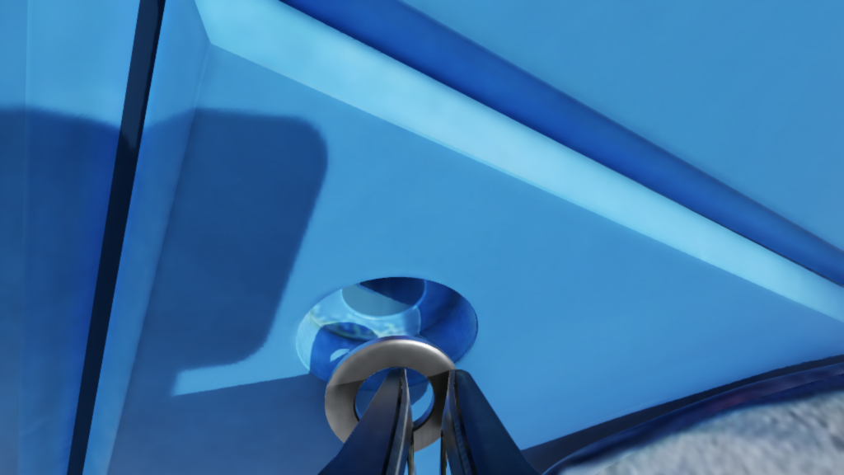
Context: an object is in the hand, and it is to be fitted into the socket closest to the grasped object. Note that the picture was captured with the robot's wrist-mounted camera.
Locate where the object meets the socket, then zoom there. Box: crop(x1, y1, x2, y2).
crop(210, 125, 560, 475)
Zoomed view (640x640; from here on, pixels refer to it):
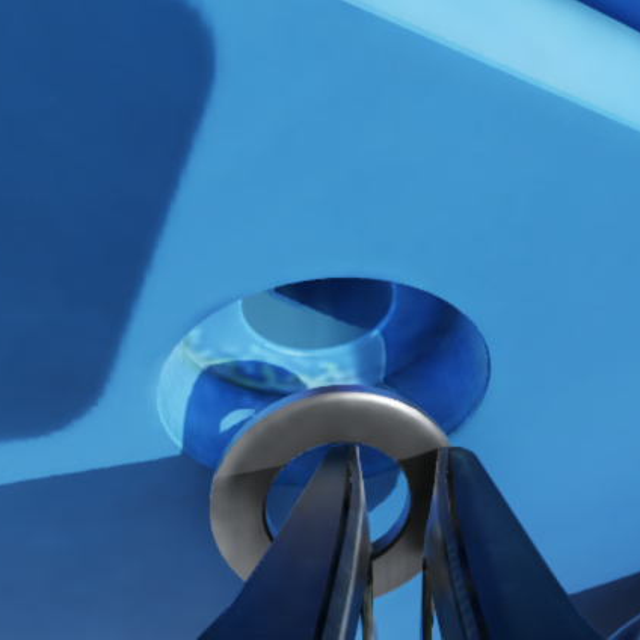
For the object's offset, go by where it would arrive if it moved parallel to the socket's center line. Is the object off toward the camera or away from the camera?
away from the camera
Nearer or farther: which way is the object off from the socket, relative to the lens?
Farther
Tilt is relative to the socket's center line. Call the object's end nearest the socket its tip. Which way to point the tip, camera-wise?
Toward the camera.
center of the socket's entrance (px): (329, 394)
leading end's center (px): (337, 493)
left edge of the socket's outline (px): (160, 416)
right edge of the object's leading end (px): (457, 474)
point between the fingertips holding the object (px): (393, 493)
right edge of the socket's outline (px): (491, 373)
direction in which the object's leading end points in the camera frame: [-0.15, -0.29, 0.95]
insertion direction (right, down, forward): [-0.14, -0.64, 0.76]
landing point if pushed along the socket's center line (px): (331, 435)
